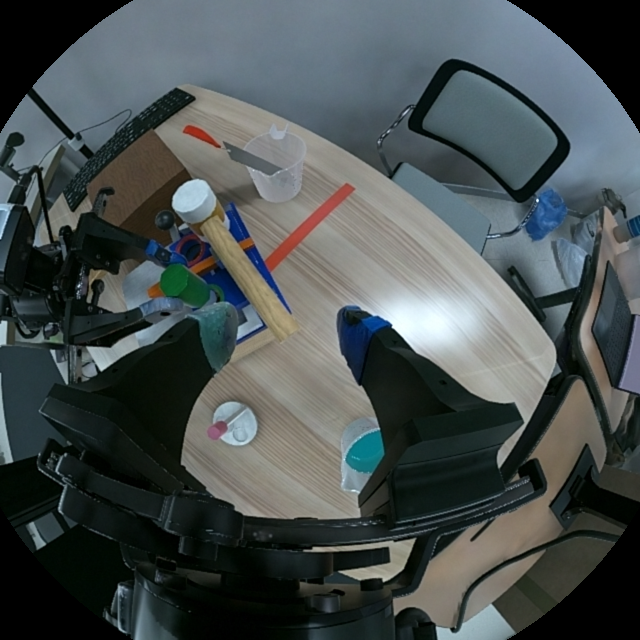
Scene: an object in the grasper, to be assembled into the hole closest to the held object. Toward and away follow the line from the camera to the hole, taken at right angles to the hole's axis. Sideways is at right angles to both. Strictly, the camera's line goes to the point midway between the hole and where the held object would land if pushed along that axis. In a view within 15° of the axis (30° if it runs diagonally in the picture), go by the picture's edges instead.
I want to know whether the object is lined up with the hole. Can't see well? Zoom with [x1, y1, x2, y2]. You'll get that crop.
[150, 250, 250, 350]
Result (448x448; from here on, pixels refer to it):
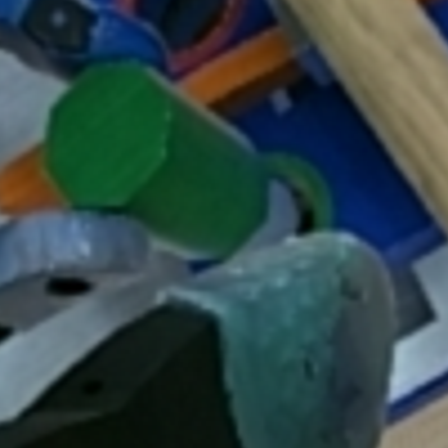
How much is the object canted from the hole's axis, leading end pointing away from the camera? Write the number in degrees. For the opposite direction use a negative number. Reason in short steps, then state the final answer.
Leading end at [265, 225]
50 mm back along its center line: [145, 157]
If it were straight, that would be at [147, 159]
The difference has a component of 2.8 px farther from the camera
At about 5.2 px/mm, that's 2.8 / 5.2 = 0.5 mm
Its tail end leans asin(0.5 / 50) = 1° that way, so its leading end points closer to the camera
Answer: -1
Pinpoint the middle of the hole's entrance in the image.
[269, 219]
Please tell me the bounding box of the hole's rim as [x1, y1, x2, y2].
[225, 171, 315, 269]
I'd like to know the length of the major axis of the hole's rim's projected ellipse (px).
101
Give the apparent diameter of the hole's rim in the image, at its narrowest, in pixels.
87
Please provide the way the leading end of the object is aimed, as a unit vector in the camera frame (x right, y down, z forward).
[-0.02, 0.14, 0.99]
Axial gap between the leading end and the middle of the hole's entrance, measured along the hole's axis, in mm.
2.5 mm
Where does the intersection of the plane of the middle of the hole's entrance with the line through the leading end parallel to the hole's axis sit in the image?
[270, 227]
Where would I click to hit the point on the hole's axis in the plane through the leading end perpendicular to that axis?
[264, 217]
